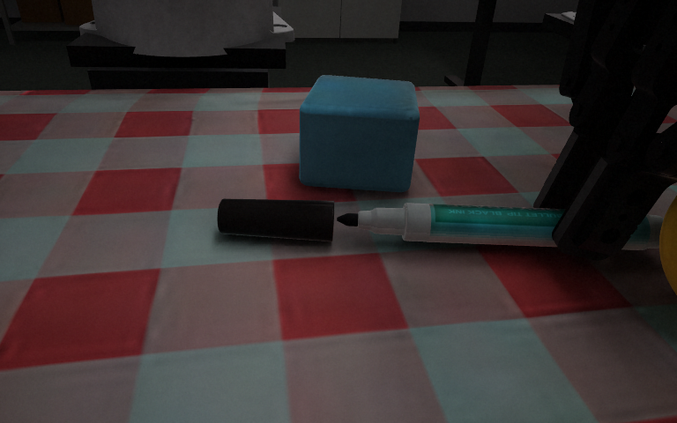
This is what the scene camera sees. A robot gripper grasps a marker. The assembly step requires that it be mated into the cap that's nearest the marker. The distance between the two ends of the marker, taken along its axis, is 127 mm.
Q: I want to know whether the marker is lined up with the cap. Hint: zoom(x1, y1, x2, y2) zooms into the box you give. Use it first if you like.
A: zoom(290, 180, 390, 280)
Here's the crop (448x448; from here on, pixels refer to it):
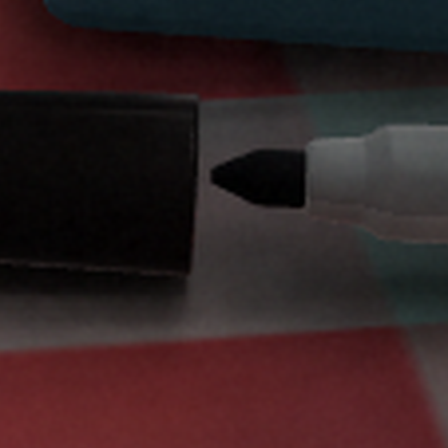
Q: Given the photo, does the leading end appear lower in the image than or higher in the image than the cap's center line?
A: higher
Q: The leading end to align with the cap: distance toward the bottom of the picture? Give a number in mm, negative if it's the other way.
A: +1
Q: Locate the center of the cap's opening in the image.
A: (196, 184)
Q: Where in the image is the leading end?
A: (211, 175)
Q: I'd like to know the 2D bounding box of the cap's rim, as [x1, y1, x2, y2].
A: [193, 123, 199, 246]
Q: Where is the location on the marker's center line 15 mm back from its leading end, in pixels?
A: (383, 182)
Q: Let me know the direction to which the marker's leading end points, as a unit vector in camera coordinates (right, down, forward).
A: [-1.00, -0.04, -0.01]
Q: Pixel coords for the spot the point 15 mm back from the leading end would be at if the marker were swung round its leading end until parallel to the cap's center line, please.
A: (383, 184)
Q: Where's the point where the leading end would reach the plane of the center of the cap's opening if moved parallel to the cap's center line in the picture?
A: (196, 174)
